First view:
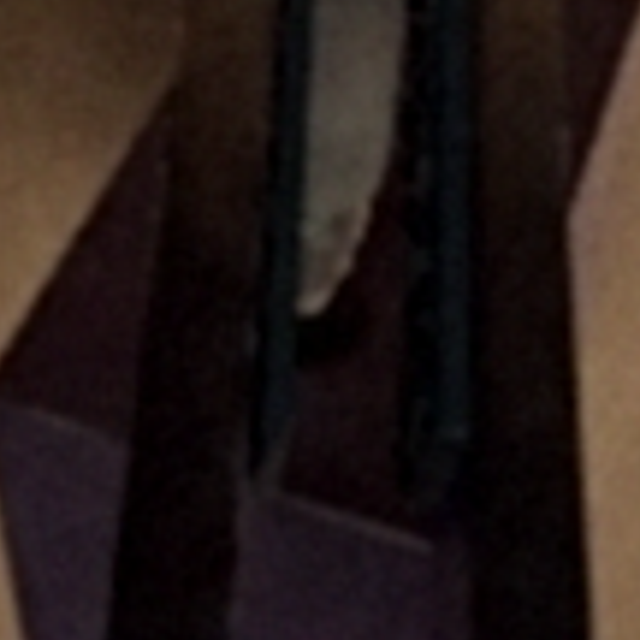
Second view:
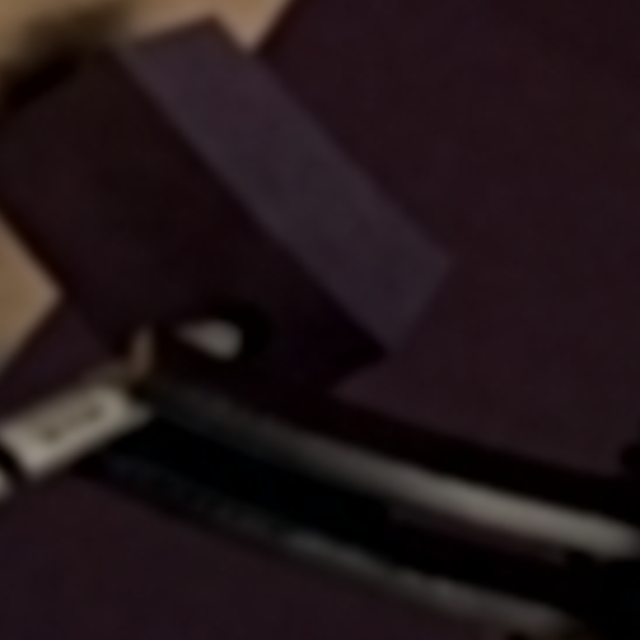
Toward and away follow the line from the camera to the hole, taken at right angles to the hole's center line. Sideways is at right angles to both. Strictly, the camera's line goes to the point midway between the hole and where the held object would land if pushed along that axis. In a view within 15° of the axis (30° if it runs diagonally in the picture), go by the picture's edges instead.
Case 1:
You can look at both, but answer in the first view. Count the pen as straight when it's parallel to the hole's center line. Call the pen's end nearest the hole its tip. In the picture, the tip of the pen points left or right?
left
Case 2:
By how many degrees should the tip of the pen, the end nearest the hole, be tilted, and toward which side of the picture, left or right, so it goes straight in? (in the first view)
4.9° to the right
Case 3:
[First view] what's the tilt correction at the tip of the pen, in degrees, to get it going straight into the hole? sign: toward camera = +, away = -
-3.9°
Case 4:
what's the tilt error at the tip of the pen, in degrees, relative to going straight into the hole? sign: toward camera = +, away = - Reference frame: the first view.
+3.9°
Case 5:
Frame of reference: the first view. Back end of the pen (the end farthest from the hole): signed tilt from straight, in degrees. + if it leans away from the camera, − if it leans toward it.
3.9°
